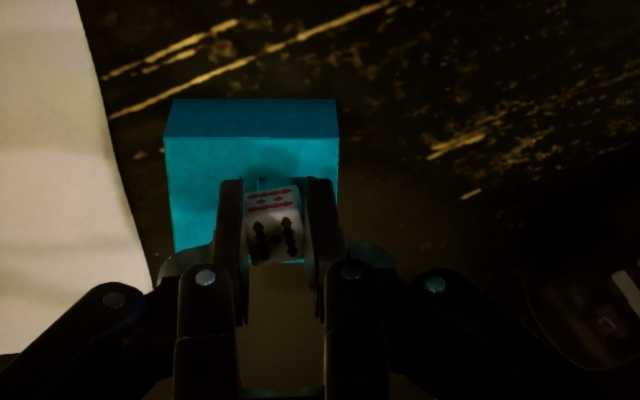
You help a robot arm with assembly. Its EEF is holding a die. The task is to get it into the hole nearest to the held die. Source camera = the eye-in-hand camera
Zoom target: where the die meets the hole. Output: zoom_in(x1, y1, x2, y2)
zoom_in(190, 120, 350, 280)
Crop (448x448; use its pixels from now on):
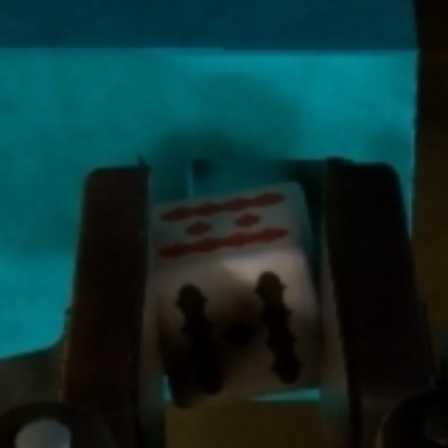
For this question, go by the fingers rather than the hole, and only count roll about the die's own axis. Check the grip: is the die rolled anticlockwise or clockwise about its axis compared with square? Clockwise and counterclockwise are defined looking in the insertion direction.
Anticlockwise
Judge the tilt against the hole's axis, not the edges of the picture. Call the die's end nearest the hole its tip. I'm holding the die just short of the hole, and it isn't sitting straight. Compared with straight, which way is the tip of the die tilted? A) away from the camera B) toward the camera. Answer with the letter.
A
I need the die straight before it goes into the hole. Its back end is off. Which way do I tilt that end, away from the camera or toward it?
Away from the camera.
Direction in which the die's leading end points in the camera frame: [-0.06, -0.47, 0.88]
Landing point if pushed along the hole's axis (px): (238, 211)
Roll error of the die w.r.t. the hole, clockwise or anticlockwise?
Anticlockwise
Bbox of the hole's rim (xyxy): [187, 158, 360, 297]
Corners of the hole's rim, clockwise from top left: (187, 158), (360, 158), (356, 297), (190, 297)
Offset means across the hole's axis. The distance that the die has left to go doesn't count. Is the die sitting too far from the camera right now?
No
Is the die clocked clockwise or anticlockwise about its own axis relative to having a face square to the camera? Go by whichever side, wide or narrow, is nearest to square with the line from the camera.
Anticlockwise
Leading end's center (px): (237, 256)
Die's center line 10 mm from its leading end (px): (238, 305)
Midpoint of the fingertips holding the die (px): (239, 249)
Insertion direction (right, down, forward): [-0.04, -0.56, 0.83]
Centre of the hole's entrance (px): (273, 229)
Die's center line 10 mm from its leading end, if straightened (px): (236, 314)
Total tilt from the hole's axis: 6°
